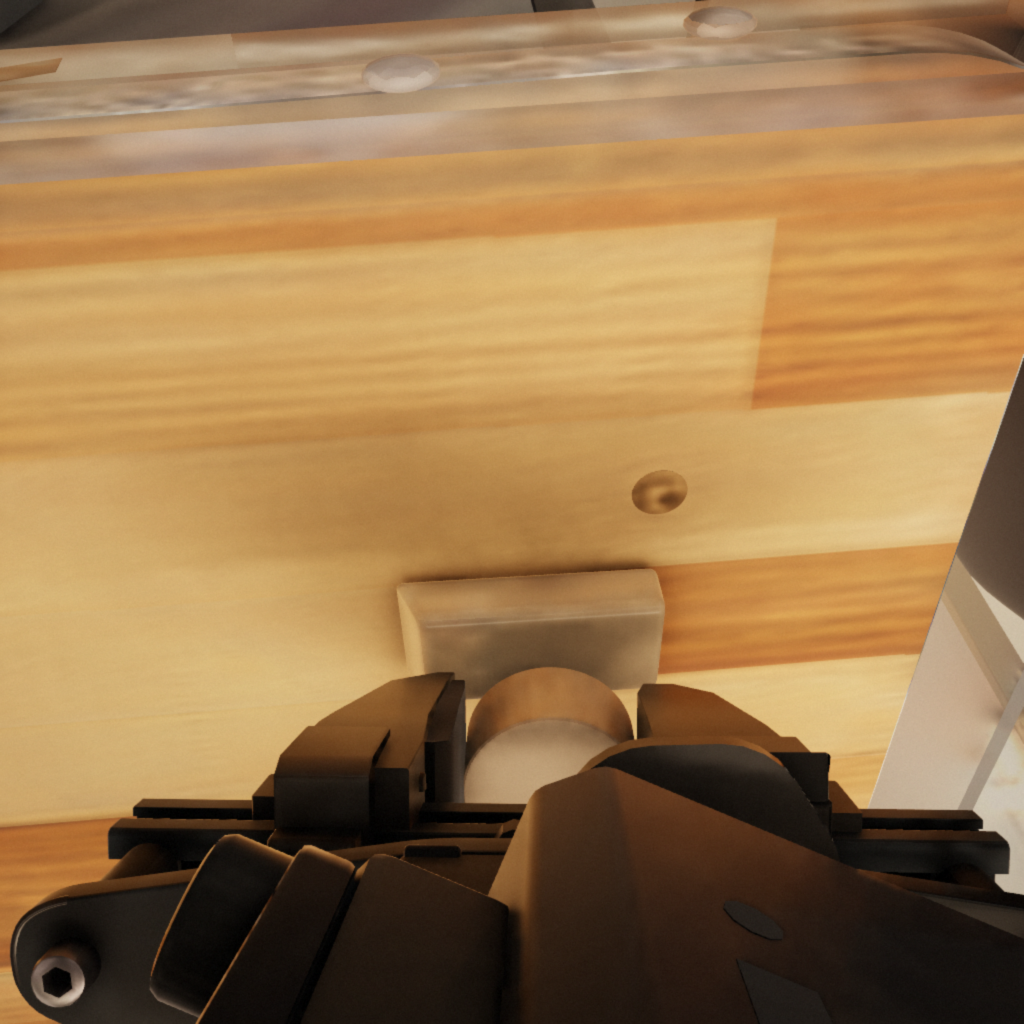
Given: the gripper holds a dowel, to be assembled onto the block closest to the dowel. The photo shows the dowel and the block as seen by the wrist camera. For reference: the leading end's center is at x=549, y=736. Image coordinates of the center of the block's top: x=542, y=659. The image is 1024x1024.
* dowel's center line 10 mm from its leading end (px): x=551, y=775
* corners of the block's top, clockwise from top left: x=416, y=624, x=667, y=608, x=657, y=692, x=427, y=707
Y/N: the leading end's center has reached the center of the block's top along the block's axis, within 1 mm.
no
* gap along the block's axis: 1.02 cm
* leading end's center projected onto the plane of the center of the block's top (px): x=544, y=688
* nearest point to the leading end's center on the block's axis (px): x=548, y=708
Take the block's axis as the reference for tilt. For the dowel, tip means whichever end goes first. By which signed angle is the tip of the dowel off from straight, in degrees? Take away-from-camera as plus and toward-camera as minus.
+18°
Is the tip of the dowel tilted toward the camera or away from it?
away
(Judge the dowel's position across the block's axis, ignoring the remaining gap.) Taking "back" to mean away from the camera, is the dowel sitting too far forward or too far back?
too far back
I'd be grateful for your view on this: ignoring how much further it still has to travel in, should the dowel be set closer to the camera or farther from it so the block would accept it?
closer
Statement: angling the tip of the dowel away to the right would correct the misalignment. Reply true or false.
false
